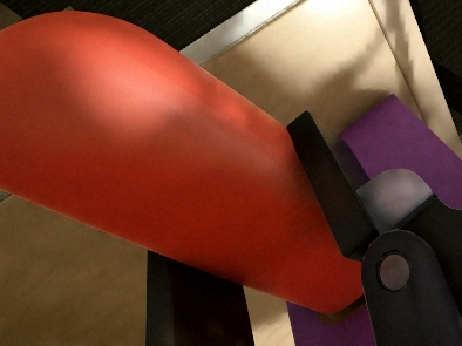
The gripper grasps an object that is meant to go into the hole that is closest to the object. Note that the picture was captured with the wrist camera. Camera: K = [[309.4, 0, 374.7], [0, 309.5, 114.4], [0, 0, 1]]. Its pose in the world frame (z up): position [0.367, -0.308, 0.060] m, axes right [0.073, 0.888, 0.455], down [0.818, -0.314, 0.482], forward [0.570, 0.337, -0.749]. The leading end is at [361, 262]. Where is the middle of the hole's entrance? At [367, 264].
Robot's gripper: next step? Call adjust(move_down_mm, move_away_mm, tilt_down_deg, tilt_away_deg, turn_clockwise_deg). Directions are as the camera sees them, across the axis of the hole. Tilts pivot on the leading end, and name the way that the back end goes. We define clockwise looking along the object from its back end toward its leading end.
adjust(-0.6, -0.1, -4, -4, 0)
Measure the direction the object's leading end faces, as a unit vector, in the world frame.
[0.88, 0.47, 0.05]
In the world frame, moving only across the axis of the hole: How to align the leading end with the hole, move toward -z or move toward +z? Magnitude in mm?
-z, 0.1 mm
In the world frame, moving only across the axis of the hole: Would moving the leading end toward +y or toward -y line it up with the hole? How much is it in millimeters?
+y, 0.6 mm
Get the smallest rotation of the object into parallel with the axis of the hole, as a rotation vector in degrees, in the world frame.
[-1, 2, -5]
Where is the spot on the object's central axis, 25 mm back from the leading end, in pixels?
[319, 238]
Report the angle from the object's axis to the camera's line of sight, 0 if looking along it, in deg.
37 degrees
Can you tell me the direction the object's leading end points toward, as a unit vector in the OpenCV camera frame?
[0.50, 0.59, 0.63]
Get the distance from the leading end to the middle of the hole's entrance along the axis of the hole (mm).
3.9 mm
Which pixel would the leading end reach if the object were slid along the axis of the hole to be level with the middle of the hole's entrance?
[366, 265]
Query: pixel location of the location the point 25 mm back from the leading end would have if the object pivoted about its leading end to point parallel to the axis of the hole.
[325, 236]
